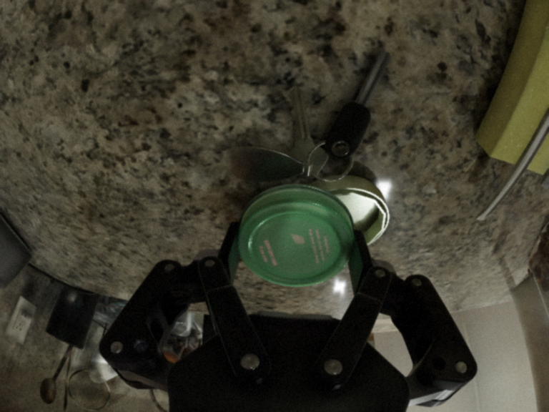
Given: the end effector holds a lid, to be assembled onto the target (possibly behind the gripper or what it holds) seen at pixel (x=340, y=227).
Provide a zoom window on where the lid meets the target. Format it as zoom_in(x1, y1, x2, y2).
zoom_in(130, 90, 440, 400)
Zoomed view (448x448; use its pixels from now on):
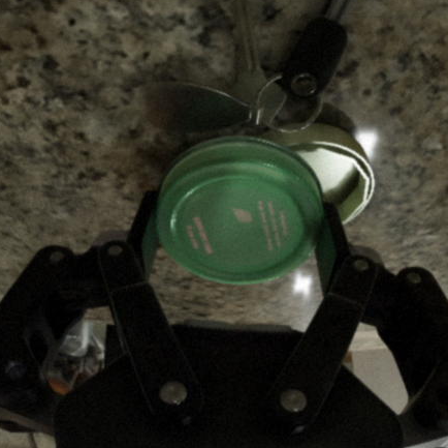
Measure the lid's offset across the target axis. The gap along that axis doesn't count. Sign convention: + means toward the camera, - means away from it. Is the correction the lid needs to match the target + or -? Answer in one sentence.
The correction is -.
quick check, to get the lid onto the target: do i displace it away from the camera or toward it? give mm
away from the camera, 7 mm
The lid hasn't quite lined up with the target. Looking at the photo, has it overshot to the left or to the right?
It has overshot to the left.
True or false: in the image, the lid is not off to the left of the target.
False
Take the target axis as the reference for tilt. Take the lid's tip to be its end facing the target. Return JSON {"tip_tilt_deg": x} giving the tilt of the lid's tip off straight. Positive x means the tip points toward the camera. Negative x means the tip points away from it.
{"tip_tilt_deg": -12}
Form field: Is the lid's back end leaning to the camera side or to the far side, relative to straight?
The back end leans 12° to the camera side.
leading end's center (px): (239, 209)
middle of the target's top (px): (303, 198)
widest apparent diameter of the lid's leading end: 167 px
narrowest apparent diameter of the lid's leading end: 129 px
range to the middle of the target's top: 17.2 cm
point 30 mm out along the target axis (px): (310, 255)
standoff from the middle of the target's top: 8 mm
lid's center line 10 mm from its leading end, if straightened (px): (239, 228)
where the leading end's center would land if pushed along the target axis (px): (239, 194)
